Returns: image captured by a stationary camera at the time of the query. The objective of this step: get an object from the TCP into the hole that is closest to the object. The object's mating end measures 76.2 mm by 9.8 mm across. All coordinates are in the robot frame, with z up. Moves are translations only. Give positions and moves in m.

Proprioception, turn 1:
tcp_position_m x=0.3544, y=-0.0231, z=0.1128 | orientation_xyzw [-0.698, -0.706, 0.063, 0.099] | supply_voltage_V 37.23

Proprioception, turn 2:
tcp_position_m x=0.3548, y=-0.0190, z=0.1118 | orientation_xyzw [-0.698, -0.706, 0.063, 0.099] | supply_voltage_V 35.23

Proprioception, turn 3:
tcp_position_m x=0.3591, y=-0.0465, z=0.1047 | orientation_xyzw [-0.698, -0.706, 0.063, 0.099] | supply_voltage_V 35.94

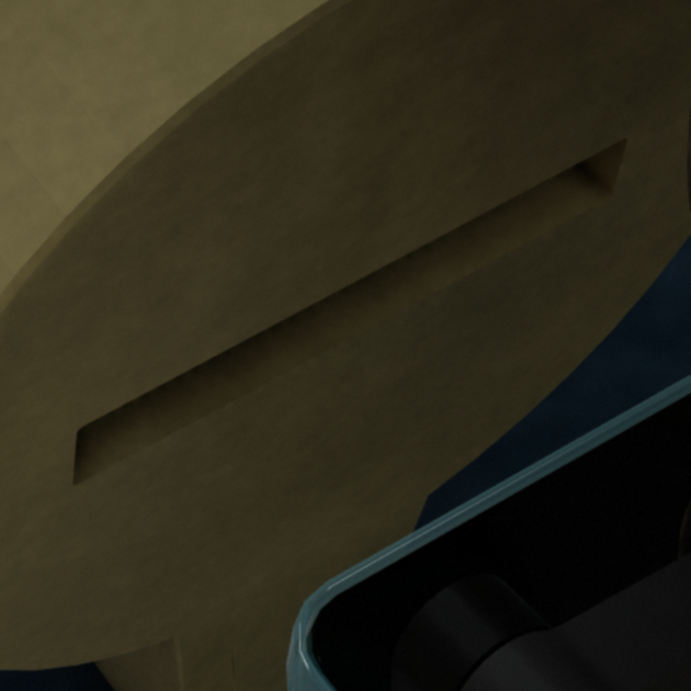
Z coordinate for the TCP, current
0.1047 m
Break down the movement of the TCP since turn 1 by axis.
x=0.0047, y=-0.0234, z=-0.0081
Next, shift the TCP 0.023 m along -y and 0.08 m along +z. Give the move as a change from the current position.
x=0.0000, y=-0.0230, z=0.0800
